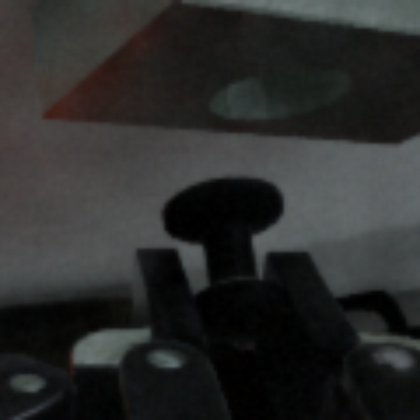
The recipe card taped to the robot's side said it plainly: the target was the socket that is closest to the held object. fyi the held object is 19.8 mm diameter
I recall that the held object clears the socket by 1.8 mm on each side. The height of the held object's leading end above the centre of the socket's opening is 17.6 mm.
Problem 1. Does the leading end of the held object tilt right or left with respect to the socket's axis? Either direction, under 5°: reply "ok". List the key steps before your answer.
Leading end at (221, 203)
20 mm back along its center line: (239, 316)
If it were straight, that would be at (235, 322)
The difference has a component of 5.4 px right
At about 6.36 px/mm, that's 5.4 / 6.36 = 0.8 mm
Its tail end leans asin(0.8 / 20) = 2° that way, so its leading end points left
Final answer: ok

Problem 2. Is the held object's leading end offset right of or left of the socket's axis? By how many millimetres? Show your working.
Leading end at (221, 203), socket at (279, 96)
Gap along the axis ≈ 17.6 mm
Pushed straight in, it lands at (208, 103)
Its miss has a component of 71.2 px left
Scale that way ≈ 6.06 px/mm
Offset = 71.2 / 6.06 = 11.7 mm
Final answer: Left, 11.7 mm

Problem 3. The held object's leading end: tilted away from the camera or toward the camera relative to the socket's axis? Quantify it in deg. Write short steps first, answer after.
If it were straight, the held object would be seen about 76° from end-on
It's seen about 64° from end-on
Its tail end leans 76 - 64 = 12° toward the camera, so its leading end points away from the camera
Final answer: Away, 12°

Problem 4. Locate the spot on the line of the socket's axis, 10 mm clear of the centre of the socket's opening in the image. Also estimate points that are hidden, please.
(287, 152)
